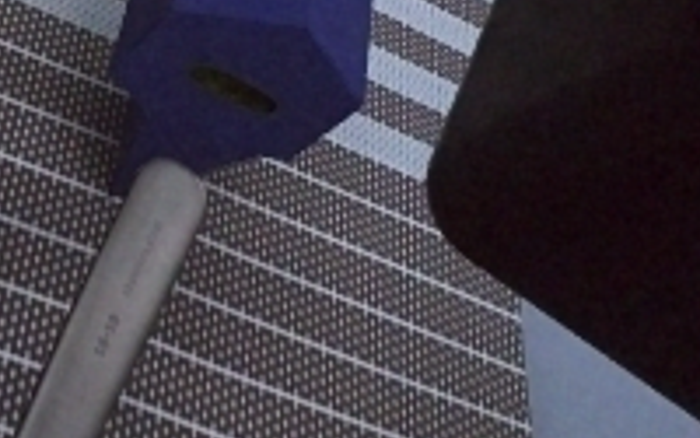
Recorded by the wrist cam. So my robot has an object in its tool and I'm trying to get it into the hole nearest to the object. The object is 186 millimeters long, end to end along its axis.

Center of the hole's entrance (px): x=234, y=89
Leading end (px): x=184, y=166
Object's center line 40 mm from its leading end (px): x=83, y=375
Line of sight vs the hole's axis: 52.3°
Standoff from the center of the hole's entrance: 17.8 mm
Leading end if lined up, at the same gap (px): x=219, y=175
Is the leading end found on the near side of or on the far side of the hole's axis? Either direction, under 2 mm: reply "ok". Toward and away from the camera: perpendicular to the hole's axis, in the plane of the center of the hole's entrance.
ok
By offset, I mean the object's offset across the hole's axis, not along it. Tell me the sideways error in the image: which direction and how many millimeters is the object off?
Left, 5.9 mm
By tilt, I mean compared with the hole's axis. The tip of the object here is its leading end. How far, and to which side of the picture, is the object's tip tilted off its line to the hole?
12.1° to the right
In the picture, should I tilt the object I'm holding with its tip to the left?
Yes
